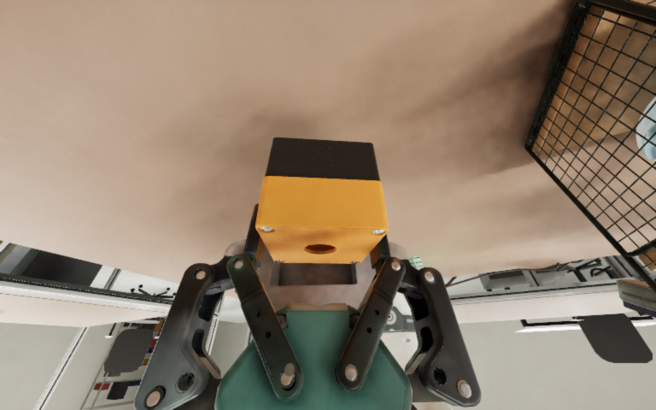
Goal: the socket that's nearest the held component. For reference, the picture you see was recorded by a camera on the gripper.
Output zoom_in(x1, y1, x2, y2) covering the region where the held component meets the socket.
zoom_in(230, 80, 470, 320)
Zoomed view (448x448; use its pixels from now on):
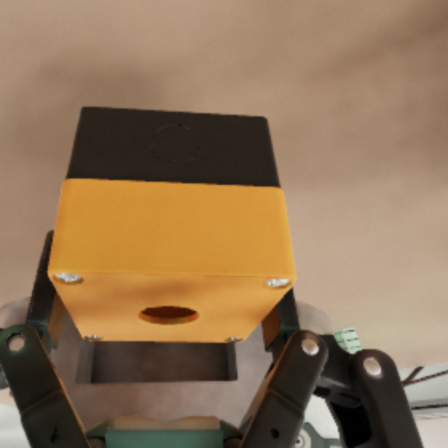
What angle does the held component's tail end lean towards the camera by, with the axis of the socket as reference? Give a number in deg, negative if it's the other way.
7
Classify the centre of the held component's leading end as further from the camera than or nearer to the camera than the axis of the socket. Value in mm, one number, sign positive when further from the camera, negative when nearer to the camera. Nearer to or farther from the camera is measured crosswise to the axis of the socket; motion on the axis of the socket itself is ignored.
8.2
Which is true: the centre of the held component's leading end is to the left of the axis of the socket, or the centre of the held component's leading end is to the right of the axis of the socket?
right
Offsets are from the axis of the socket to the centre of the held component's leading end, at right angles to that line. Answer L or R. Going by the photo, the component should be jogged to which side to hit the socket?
L
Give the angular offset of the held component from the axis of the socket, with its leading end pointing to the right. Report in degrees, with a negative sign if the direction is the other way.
-4
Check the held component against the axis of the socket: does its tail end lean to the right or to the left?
right
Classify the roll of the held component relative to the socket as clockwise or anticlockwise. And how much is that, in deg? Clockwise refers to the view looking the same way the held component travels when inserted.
1° clockwise
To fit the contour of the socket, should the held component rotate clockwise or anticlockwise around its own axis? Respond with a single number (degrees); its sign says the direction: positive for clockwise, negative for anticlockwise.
-1
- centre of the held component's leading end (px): [165, 275]
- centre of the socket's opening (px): [158, 312]
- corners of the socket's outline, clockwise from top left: [91, 256], [226, 254], [238, 380], [74, 384]
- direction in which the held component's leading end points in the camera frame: [-0.08, 0.49, 0.87]
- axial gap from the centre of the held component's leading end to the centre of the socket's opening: 23.7 mm
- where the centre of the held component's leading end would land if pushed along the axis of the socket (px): [167, 297]
